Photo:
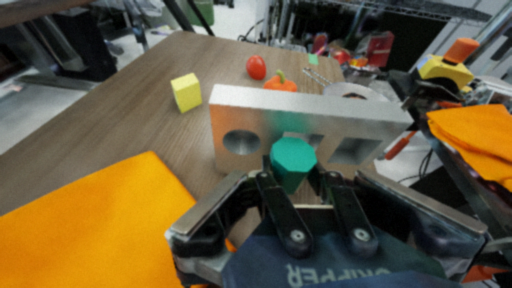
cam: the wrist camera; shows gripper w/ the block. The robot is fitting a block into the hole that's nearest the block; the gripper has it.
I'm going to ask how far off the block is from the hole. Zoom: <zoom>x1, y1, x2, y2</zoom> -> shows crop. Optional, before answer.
<zoom>240, 100, 360, 220</zoom>
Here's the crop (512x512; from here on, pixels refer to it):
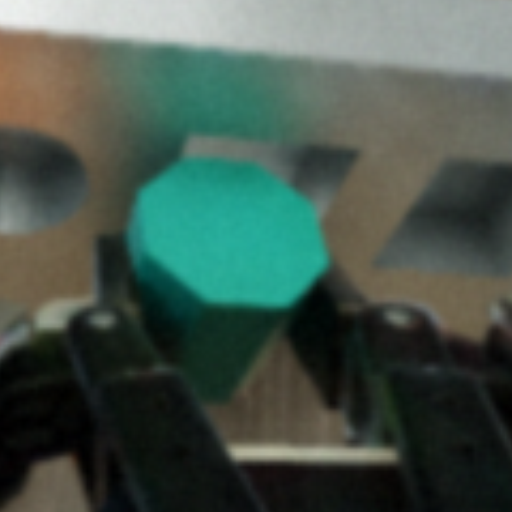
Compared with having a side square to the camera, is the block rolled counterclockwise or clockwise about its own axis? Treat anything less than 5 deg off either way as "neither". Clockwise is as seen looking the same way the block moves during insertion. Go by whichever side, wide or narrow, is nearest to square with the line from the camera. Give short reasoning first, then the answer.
Across its leading end, its midline runs from [158, 214] to [234, 220]
Square to the camera, that would run from [157, 222] to [236, 212]
So it's rolled about 19° clockwise
=> clockwise
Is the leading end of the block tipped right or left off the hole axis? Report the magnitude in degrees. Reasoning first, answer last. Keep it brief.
Leading end at [196, 217]
30 mm back along its center line: [213, 330]
If it were straight, that would be at [209, 331]
The difference has a component of 3.8 px right
At about 4.91 px/mm, that's 3.8 / 4.91 = 0.8 mm
Its tail end leans asin(0.8 / 30) = 2° that way, so its leading end points left
=> 2 deg left
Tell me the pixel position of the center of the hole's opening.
[248, 204]
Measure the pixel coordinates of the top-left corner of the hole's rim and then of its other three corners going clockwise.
[188, 134], [361, 149], [297, 261], [152, 249]
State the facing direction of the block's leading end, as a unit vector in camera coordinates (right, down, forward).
[0.00, -0.75, 0.66]
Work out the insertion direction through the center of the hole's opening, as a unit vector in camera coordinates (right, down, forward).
[0.02, -0.76, 0.65]
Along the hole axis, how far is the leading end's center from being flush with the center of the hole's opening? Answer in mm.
2.3 mm
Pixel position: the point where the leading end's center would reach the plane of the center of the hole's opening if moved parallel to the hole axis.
[195, 209]
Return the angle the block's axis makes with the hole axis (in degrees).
1
